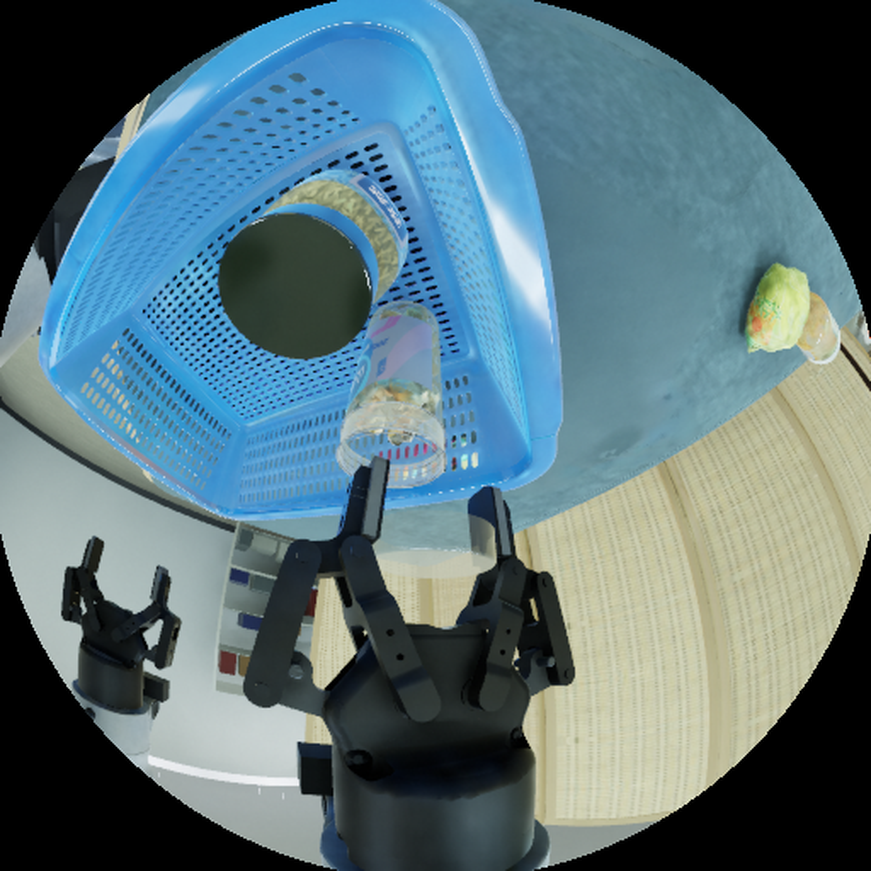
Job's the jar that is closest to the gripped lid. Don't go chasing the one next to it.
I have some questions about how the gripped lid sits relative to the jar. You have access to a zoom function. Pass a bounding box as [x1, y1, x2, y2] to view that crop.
[290, 350, 610, 670]
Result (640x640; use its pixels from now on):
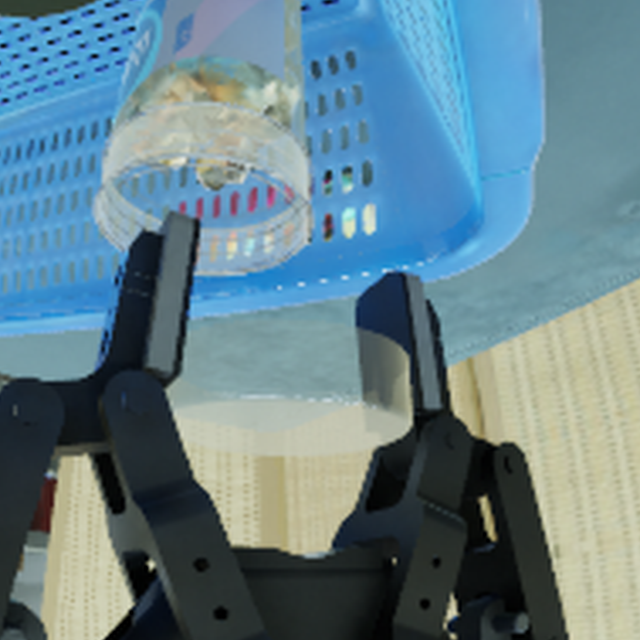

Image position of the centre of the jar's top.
(202, 225)

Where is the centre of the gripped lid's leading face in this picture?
(285, 368)

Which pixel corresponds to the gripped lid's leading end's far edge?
(277, 402)

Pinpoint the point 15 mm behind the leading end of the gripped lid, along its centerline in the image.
(283, 433)

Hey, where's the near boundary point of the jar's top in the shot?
(198, 154)

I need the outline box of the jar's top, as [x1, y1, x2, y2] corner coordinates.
[93, 156, 312, 276]

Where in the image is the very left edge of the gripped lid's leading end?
(163, 360)

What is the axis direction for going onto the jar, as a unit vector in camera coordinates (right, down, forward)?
[-0.02, -0.80, 0.61]

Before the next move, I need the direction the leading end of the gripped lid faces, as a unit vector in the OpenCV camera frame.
[0.02, -0.79, 0.61]

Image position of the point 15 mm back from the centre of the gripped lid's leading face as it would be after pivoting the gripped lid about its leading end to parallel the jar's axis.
(286, 433)

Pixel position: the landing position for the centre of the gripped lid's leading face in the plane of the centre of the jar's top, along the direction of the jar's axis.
(283, 234)

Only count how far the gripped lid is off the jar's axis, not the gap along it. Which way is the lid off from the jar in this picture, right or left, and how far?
Right, 20.1 mm

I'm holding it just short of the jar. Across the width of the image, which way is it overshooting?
To the right.

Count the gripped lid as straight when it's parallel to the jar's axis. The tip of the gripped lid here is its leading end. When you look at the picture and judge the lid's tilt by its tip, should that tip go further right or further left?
The tip should go further left.

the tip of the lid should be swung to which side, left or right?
left
